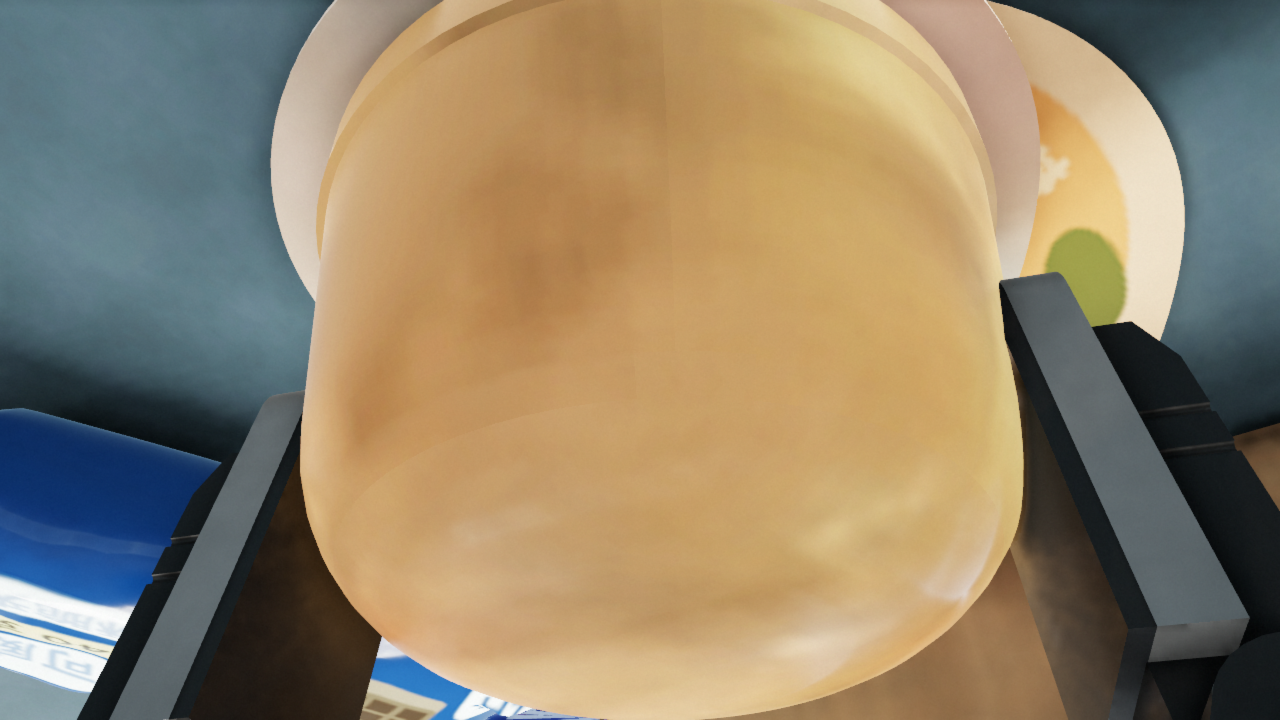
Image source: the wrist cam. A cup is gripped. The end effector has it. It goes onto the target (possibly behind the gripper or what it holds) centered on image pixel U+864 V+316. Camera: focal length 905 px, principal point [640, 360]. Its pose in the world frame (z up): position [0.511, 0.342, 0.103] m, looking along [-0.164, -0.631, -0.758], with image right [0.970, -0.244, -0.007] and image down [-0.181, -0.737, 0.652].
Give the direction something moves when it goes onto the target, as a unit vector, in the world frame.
[0.00, 0.00, -1.00]
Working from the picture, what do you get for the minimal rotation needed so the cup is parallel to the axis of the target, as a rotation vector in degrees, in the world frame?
[-10, 1, 0]
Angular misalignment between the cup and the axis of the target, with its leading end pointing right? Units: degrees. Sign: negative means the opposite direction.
1
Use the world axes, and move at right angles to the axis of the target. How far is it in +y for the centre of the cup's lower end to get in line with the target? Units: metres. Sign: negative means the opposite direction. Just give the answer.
-0.0231
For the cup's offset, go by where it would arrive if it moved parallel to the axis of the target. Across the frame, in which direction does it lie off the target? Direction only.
left
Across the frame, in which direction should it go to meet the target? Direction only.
right
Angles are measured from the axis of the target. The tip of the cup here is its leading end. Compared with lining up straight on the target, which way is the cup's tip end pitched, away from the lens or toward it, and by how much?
Toward the lens, 10°
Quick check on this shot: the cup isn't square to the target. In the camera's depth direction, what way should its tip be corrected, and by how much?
Away from the camera, 10°
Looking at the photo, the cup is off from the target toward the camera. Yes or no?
Yes
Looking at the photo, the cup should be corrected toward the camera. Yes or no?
No
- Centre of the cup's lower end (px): [673, 251]
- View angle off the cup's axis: 44 degrees
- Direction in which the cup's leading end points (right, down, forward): [-0.01, -0.78, 0.63]
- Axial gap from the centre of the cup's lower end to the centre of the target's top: 0.0091 m
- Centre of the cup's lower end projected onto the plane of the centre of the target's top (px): [672, 212]
